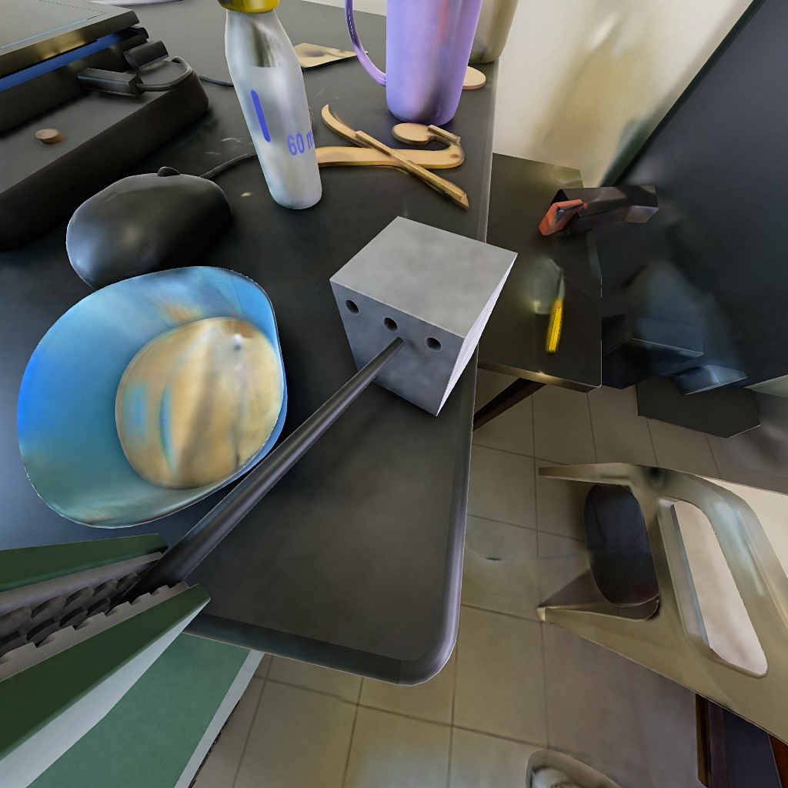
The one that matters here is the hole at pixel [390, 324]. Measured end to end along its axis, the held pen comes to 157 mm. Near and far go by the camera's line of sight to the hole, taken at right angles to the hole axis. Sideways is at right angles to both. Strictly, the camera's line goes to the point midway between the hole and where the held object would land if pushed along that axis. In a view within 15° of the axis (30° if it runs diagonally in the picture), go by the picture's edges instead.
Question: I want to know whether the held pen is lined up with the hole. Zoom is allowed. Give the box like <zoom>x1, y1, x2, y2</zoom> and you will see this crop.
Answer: <zoom>350, 310, 470, 430</zoom>
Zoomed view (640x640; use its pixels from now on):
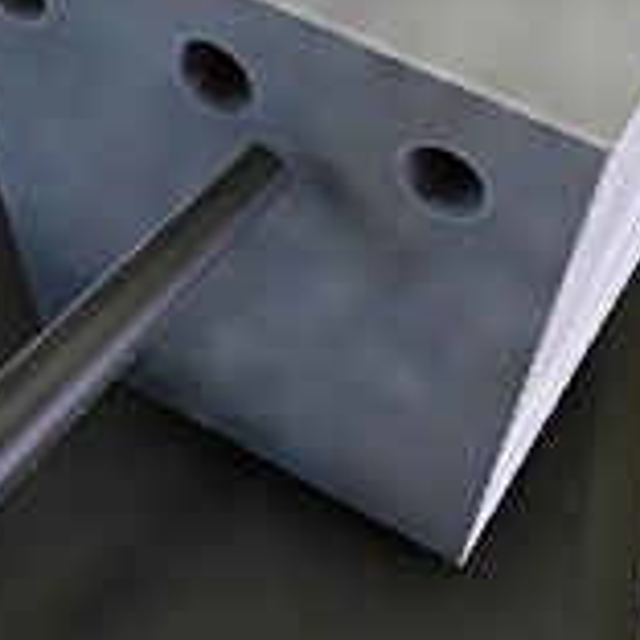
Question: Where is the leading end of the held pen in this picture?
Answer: [276, 158]
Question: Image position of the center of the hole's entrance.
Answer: [215, 78]
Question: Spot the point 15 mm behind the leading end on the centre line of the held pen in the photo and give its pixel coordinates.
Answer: [123, 311]
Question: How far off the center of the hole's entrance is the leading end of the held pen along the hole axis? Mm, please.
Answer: 1.4 mm
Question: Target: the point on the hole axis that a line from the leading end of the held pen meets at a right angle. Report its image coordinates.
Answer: [203, 92]
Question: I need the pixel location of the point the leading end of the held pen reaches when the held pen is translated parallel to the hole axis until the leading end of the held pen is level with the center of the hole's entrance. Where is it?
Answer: [287, 144]
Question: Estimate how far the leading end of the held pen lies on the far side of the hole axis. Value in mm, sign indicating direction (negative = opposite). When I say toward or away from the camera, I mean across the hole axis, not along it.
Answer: 0.4
